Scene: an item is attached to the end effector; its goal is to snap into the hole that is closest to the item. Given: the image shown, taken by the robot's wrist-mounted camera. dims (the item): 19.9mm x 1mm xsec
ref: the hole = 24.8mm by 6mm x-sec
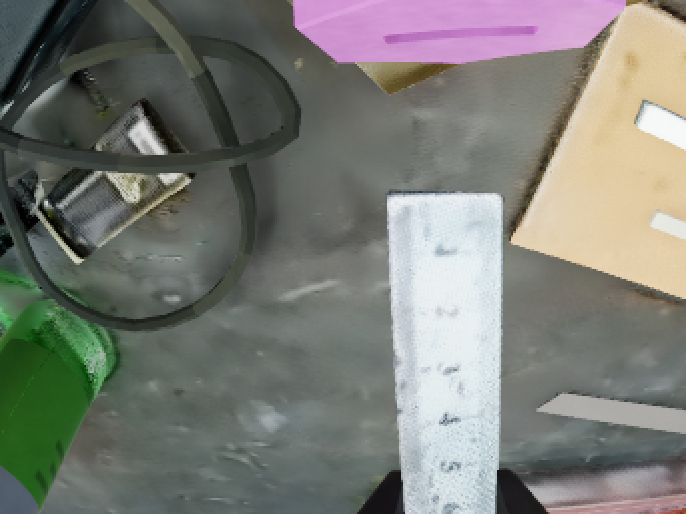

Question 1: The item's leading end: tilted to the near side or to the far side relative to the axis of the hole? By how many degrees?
0 degrees

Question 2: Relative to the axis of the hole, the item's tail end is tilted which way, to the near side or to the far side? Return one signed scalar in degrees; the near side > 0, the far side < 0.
0

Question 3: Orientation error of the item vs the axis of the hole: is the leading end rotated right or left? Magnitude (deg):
4 degrees right

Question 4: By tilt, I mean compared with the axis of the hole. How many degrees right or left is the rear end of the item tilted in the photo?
4° left.

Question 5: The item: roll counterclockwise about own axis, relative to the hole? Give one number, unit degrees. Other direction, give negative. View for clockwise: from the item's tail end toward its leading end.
-16

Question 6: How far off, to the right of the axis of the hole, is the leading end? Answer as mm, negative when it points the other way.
-4

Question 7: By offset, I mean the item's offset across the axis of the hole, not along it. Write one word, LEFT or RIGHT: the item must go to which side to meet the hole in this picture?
RIGHT

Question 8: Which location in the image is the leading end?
(446, 188)

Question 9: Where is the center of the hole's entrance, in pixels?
(460, 33)

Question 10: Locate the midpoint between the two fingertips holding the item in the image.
(451, 492)

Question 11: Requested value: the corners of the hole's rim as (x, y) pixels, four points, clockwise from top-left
(381, 36), (540, 26), (535, 34), (386, 44)

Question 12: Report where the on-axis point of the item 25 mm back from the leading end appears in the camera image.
(448, 335)

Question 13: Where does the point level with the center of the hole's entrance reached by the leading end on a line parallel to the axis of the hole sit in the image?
(435, 35)
